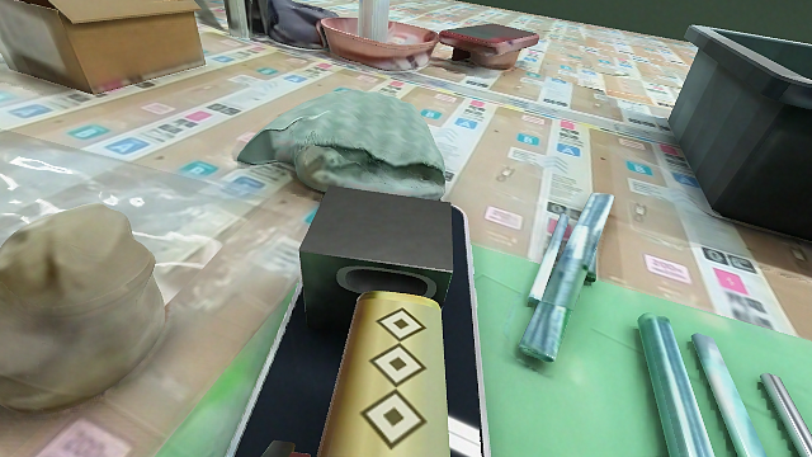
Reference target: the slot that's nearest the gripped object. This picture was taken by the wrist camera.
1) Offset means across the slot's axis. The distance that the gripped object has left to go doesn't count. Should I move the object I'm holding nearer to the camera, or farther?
I should move it farther.

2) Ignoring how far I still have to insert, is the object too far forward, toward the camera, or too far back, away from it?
It's too far forward.

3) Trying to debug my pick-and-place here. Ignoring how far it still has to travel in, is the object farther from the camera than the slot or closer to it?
Closer

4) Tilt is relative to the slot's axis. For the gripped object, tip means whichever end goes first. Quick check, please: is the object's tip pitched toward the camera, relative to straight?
No

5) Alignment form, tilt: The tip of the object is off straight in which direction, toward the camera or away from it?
The tip is off straight by 11° away from the camera.

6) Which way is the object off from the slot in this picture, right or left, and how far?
Right, 4.8 mm
